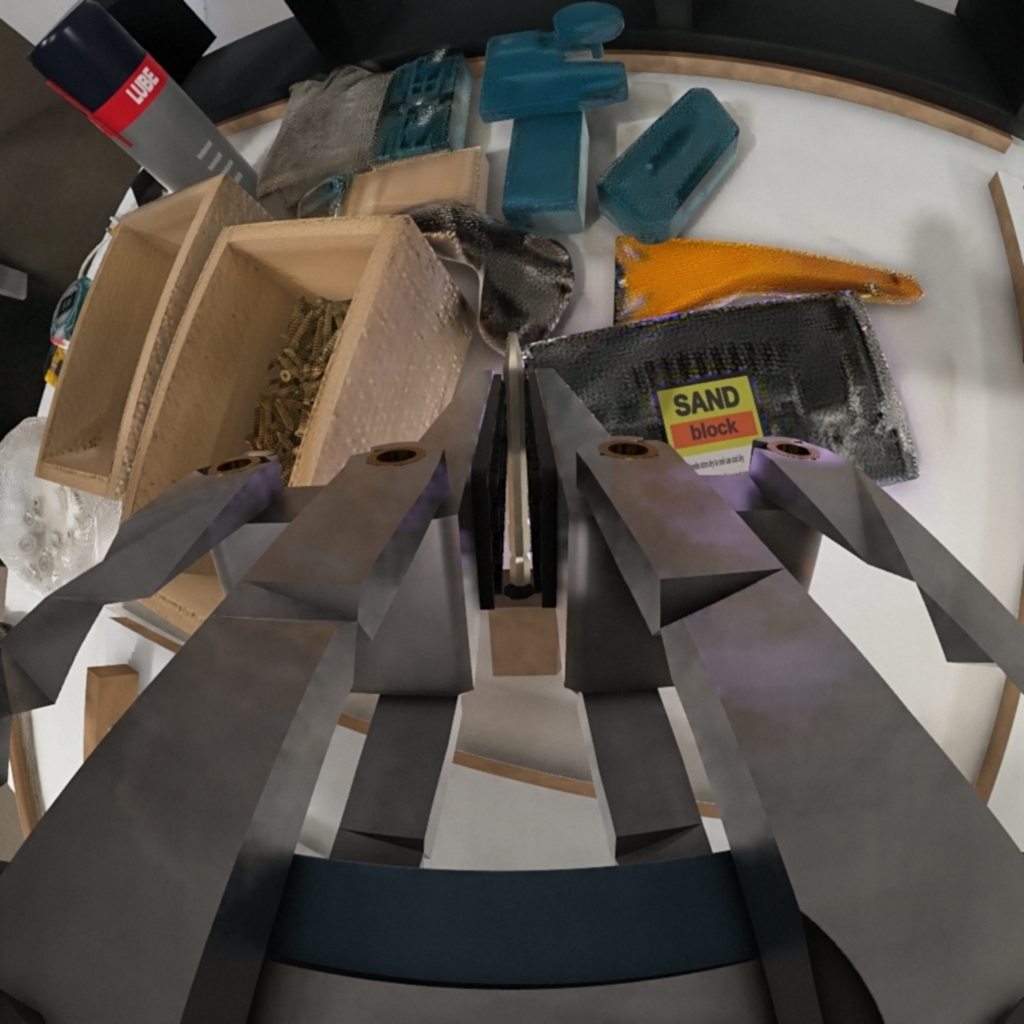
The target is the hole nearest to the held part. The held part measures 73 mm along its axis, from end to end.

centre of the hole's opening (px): (519, 590)
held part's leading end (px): (520, 579)
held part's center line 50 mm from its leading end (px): (515, 422)
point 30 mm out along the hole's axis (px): (516, 498)
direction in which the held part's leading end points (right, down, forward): [0.03, 0.86, 0.52]
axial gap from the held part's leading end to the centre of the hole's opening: 2.1 mm
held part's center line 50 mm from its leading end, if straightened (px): (515, 417)
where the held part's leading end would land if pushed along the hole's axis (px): (520, 585)
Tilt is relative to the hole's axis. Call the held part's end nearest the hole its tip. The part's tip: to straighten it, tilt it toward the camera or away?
Toward, by 4.7°.
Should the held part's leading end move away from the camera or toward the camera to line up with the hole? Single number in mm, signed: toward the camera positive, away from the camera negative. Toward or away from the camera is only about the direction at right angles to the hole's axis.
2.6
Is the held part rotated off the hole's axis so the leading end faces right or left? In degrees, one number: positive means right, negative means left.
0.2
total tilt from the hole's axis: 4.7 degrees
